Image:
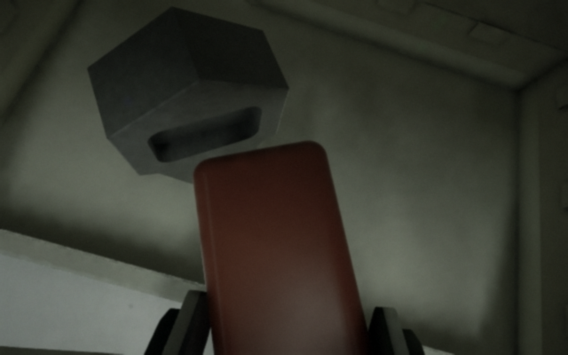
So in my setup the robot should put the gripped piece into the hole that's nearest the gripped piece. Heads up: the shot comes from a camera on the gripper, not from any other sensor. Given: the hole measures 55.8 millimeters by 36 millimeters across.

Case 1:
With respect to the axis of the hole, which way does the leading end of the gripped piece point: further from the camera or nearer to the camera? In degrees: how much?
Nearer, 1°
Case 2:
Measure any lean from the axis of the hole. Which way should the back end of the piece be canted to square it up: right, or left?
It should be canted right.
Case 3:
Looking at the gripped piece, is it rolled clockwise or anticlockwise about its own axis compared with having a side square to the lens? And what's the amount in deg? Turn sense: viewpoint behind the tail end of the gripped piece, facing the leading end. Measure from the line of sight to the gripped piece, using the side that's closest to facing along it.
Anticlockwise, 2°
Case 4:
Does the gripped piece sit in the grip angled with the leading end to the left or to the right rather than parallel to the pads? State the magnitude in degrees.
Left, 17°
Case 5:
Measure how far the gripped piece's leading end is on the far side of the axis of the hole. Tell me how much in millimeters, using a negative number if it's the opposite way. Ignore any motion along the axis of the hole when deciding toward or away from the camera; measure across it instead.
-18.2
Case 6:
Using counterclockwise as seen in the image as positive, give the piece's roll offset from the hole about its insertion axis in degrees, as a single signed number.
11
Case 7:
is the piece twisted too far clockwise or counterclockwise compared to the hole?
counterclockwise
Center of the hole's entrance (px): (208, 136)
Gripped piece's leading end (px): (259, 157)
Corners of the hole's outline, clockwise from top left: (143, 136), (263, 103), (257, 136), (160, 165)
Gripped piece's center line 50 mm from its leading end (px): (280, 274)
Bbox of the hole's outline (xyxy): [143, 103, 263, 165]
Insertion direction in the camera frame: [-0.38, -0.90, 0.24]
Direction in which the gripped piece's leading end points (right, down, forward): [-0.19, -0.95, 0.24]
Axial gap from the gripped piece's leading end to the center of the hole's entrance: 26.2 mm
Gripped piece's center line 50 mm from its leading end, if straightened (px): (304, 266)
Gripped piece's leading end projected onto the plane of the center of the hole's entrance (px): (239, 106)
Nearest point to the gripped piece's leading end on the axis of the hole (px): (226, 182)
